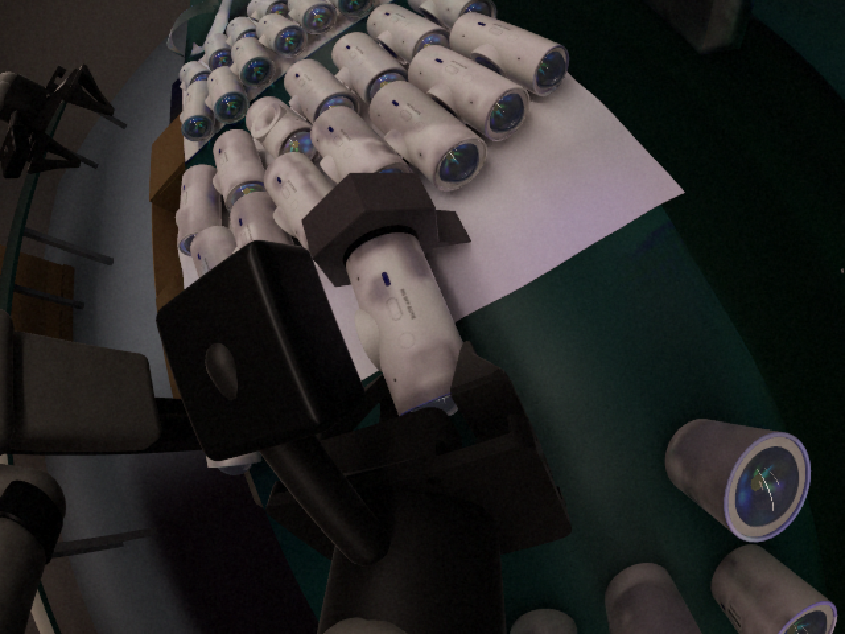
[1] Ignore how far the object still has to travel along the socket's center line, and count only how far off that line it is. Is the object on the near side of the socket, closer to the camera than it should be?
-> No
